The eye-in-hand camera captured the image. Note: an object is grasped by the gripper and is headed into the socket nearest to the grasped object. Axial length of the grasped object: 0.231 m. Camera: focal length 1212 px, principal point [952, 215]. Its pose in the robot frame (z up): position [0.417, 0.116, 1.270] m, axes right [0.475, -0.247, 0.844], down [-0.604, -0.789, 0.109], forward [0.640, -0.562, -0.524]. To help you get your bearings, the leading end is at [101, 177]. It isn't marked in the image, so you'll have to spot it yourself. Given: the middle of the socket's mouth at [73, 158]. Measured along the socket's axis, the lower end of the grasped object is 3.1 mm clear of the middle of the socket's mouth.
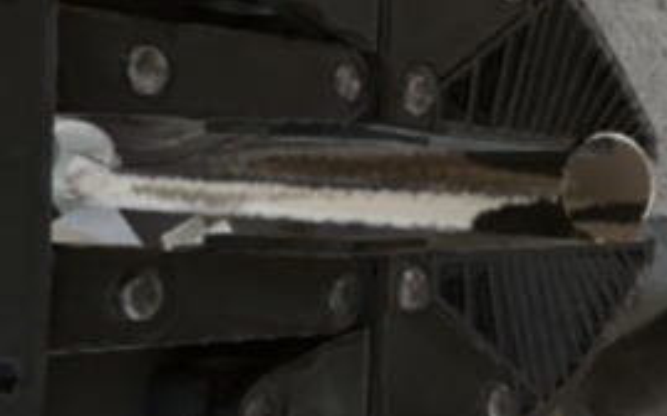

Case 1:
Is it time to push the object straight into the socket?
Not yet. Tilt the object's back end 3° down in the image and 9° farther from the camera, pivoting on its leading end. Move the object 3.3 mm up in the image and 6.1 mm closer to the camera. Then slide it straight in.
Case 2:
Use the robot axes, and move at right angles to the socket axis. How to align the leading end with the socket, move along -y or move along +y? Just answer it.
+y
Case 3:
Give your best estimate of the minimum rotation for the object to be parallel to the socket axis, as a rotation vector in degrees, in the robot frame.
[9, 4, 0]
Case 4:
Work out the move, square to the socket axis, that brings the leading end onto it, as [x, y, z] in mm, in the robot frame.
[-1.6, 6.7, 0.0]
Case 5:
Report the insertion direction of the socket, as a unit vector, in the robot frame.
[0.00, 0.00, -1.00]
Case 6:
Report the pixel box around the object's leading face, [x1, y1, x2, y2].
[65, 147, 135, 206]
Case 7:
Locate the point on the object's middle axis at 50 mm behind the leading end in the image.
[166, 178]
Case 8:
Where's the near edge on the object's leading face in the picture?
[66, 170]
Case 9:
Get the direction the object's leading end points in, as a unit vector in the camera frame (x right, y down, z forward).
[-0.76, -0.03, 0.65]
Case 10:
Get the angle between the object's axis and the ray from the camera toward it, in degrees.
15°
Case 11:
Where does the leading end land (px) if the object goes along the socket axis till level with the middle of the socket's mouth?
[95, 176]
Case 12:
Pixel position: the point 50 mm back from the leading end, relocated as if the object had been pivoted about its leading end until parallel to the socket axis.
[199, 196]
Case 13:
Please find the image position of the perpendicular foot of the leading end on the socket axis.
[78, 159]
